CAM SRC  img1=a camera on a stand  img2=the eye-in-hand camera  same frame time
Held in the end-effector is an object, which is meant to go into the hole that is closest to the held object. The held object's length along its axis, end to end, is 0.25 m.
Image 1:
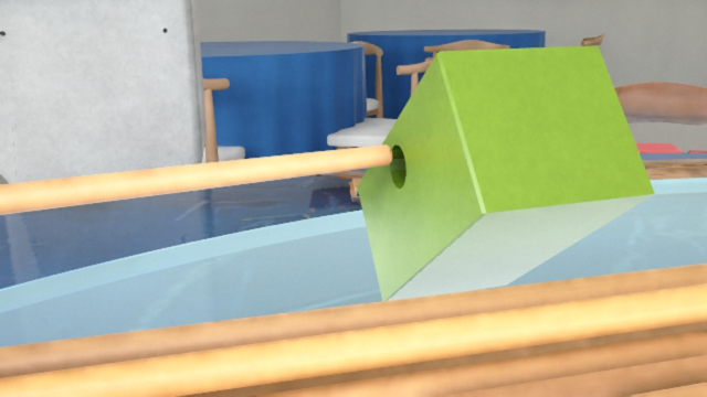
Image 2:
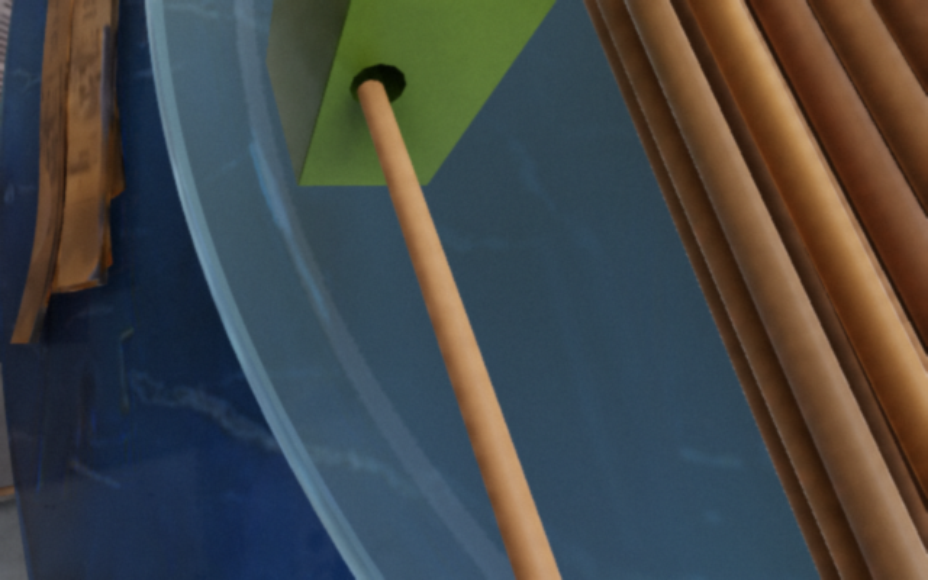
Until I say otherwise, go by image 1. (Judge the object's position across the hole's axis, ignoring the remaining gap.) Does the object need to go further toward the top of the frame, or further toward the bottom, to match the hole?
Further toward the bottom
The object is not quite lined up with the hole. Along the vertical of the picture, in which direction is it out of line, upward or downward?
Upward
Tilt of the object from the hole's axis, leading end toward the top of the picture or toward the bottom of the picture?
up
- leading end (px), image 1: [389, 154]
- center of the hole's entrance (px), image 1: [397, 166]
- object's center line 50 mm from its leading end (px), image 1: [186, 178]
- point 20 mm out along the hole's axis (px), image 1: [321, 173]
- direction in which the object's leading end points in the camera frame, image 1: [0.95, -0.13, 0.29]
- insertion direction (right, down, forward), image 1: [0.95, -0.10, 0.29]
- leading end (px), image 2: [369, 87]
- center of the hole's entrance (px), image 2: [378, 86]
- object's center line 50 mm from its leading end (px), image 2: [454, 334]
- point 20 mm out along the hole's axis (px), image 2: [406, 173]
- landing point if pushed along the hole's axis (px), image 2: [366, 79]
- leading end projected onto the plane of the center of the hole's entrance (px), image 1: [397, 153]
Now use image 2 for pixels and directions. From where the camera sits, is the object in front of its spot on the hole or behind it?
in front
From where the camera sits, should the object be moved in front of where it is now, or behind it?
behind
